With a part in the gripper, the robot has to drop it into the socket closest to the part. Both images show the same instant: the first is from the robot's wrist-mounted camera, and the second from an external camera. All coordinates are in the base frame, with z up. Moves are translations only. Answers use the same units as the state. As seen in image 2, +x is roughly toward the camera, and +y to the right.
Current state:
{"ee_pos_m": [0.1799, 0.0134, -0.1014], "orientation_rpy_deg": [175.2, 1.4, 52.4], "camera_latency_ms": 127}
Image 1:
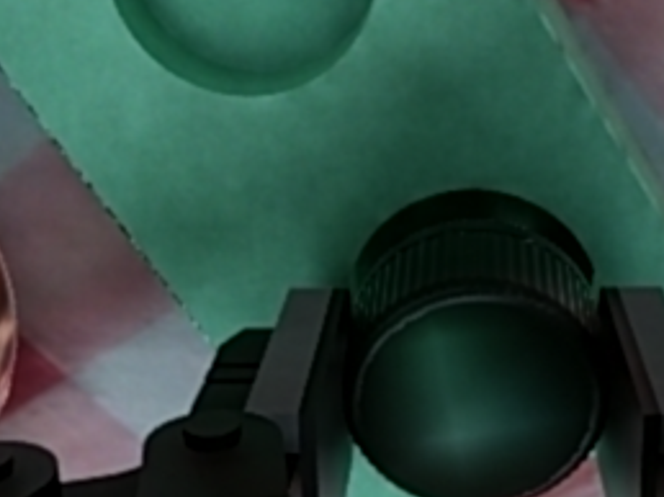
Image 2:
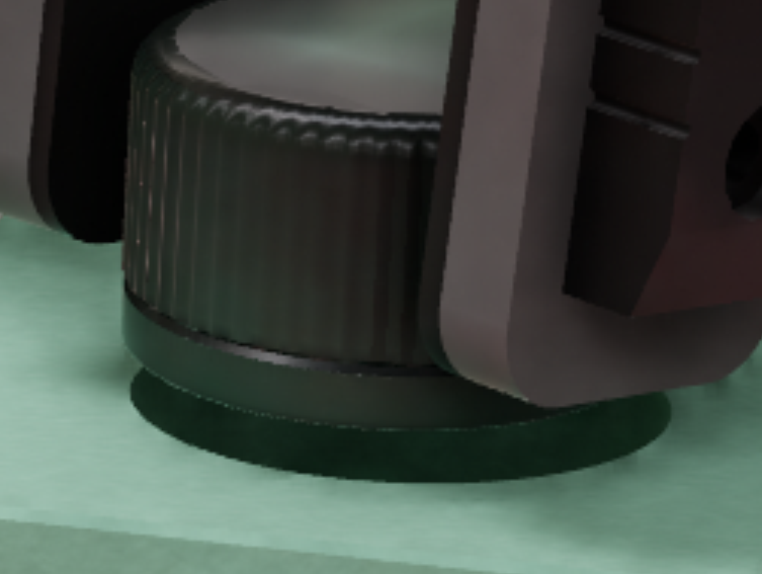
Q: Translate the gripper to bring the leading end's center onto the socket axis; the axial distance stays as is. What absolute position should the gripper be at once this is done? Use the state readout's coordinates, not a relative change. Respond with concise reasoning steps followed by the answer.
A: Now at [0.1799, 0.0134, -0.1014]
Move by [-0.0015, 0.0008, 0.0000]
x: 0.1799 - 0.0015 = 0.1784
y: 0.0134 + 0.0008 = 0.0142
z: -0.1014 + 0.0000 = -0.1014
So: [0.1784, 0.0142, -0.1014]
